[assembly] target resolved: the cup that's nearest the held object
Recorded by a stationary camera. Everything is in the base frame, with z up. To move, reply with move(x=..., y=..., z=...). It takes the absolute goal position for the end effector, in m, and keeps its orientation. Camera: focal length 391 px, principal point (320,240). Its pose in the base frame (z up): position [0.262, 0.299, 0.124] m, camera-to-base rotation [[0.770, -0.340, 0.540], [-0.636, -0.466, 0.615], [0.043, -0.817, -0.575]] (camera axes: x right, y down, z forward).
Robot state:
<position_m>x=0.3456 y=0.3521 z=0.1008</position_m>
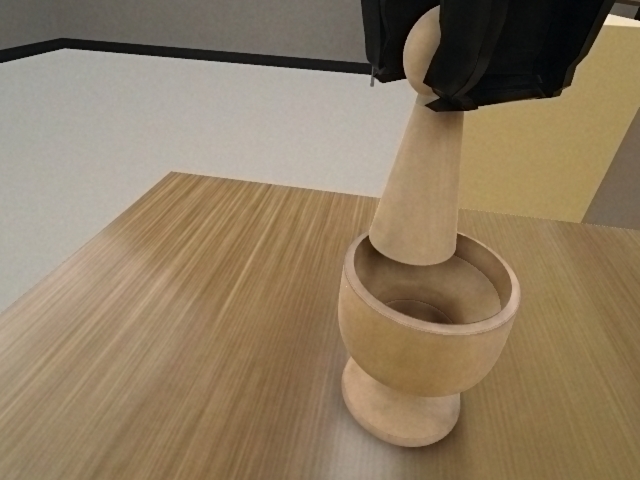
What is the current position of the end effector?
x=0.3456 y=0.3521 z=0.1008

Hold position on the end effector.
move(x=0.3456, y=0.3521, z=0.1008)
